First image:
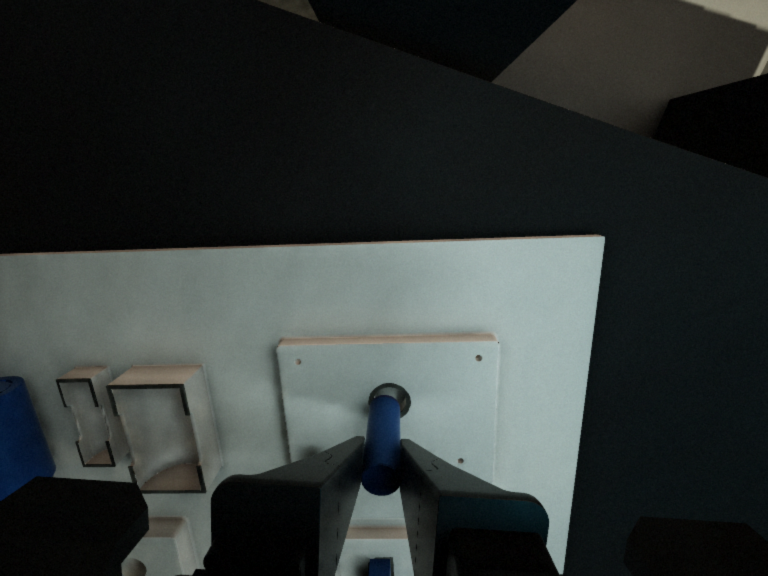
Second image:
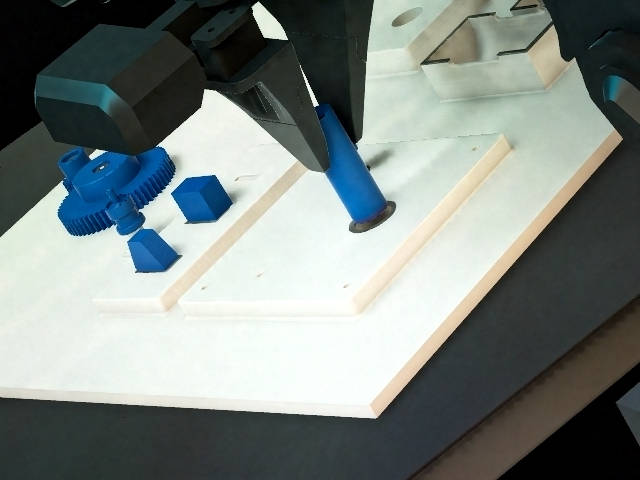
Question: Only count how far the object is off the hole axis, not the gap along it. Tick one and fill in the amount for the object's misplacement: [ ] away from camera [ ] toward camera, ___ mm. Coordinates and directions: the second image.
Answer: Away from camera, 4 mm
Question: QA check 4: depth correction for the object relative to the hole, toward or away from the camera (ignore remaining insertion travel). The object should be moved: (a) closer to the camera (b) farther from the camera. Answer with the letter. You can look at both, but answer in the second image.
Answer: a
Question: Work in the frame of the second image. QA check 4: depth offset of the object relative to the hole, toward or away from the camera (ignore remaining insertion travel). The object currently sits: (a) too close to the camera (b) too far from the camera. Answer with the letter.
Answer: b
